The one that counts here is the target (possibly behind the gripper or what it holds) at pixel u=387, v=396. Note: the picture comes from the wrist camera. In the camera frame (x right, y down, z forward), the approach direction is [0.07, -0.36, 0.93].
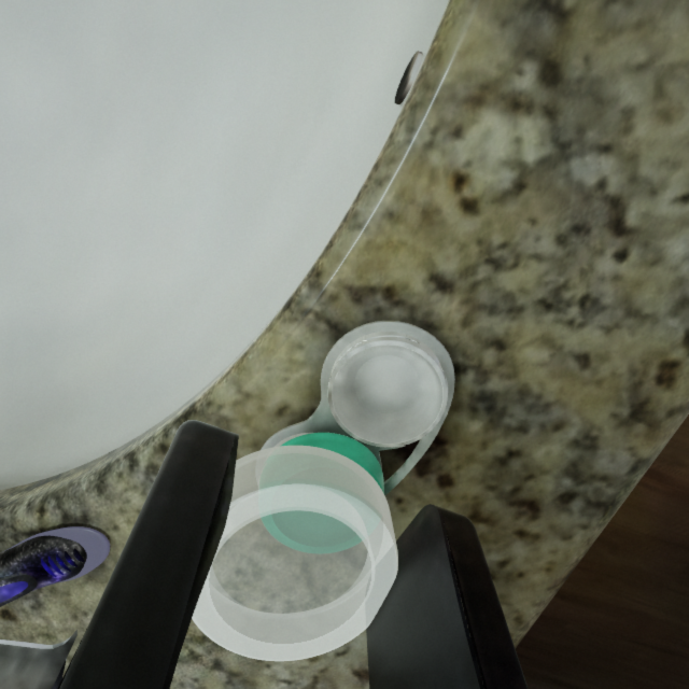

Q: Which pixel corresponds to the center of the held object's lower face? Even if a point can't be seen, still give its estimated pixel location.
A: [291, 536]

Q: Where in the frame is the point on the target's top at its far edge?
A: [380, 448]

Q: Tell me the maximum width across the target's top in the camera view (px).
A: 121

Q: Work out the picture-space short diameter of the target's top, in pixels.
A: 107

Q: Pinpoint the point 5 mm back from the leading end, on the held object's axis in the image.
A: [291, 559]

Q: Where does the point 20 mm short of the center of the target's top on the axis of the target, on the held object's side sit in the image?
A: [389, 447]

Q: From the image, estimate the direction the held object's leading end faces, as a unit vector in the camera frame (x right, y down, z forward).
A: [-0.13, -0.27, 0.95]

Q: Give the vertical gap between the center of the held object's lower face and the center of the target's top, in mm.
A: 37

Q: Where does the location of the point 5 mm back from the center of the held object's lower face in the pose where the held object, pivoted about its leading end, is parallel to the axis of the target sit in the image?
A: [285, 562]

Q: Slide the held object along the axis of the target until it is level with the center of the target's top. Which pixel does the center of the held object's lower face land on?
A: [319, 416]

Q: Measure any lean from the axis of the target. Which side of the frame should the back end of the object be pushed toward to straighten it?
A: Left

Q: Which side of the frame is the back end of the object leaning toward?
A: Right

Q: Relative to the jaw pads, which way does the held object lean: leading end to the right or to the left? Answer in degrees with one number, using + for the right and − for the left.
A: 0

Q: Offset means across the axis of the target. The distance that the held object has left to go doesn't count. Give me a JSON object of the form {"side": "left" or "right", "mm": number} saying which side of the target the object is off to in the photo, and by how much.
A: {"side": "left", "mm": 15}

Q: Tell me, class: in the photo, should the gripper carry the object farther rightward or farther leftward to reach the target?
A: It should carry it farther rightward.

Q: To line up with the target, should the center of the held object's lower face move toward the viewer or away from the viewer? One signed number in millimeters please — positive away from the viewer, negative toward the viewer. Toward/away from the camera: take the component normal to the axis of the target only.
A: -7

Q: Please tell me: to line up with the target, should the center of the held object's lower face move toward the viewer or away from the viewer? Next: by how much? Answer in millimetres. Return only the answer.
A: 7 mm toward

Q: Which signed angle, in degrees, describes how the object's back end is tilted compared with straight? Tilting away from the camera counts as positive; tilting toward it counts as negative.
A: -6°

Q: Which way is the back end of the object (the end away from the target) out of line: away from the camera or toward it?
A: Toward it
